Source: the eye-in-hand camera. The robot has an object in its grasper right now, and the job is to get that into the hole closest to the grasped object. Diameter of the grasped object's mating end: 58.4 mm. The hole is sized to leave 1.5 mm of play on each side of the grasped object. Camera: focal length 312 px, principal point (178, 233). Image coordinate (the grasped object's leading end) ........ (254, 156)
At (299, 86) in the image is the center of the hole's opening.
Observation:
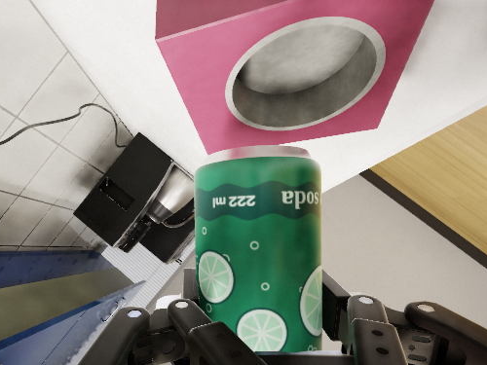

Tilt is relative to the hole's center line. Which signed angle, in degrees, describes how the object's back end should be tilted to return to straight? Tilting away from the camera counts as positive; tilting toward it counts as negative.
-18.3°
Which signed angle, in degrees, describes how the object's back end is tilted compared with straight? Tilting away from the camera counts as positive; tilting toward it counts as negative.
+18.3°
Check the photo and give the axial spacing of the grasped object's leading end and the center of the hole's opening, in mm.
28.9 mm
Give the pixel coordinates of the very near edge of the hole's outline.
(299, 29)
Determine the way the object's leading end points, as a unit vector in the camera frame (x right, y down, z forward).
[-0.02, -1.00, -0.03]
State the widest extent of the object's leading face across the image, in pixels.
106 px
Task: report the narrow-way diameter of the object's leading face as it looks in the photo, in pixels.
21 px
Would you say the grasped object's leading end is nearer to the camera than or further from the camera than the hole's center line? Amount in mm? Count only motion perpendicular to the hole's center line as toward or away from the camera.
Further, 6.6 mm
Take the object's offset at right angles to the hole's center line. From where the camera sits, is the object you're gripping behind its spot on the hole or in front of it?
Behind
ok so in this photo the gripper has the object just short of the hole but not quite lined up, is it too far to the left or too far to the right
too far to the left
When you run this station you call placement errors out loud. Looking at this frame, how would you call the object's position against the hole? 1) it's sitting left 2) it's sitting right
1
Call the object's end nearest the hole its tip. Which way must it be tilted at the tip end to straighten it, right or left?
left
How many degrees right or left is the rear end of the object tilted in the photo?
4.7° left.
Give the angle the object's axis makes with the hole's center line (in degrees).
18.8°
